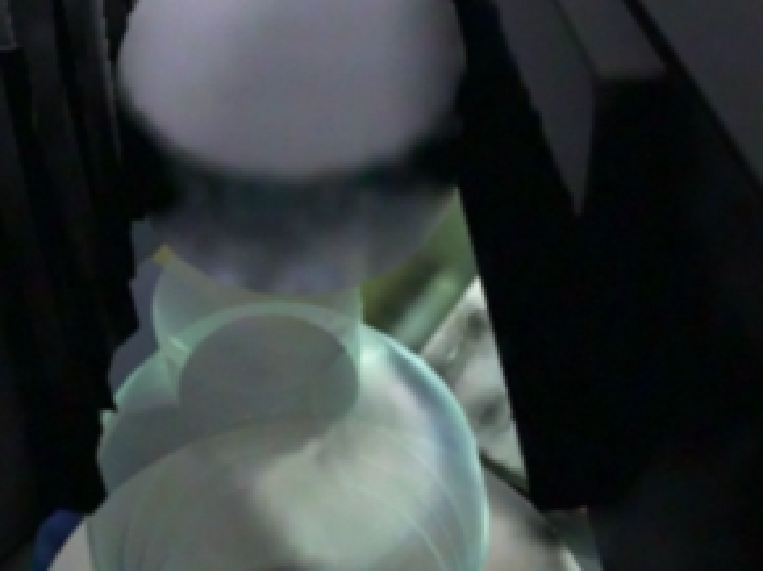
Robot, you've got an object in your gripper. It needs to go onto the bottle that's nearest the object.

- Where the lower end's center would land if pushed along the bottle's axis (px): [308, 355]
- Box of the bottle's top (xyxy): [152, 218, 361, 394]
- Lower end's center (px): [297, 166]
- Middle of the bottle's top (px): [256, 301]
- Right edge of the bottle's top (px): [361, 291]

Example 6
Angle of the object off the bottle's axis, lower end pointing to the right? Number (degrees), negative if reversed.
0
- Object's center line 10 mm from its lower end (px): [292, 78]
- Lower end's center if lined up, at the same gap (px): [231, 105]

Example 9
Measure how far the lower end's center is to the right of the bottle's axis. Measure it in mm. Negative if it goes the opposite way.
4.8
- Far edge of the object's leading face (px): [283, 53]
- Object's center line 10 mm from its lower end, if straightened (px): [291, 76]

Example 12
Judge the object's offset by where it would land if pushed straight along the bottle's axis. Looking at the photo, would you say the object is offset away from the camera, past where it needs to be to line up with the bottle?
No

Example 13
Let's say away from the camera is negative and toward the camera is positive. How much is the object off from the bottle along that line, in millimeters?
+7.1 mm
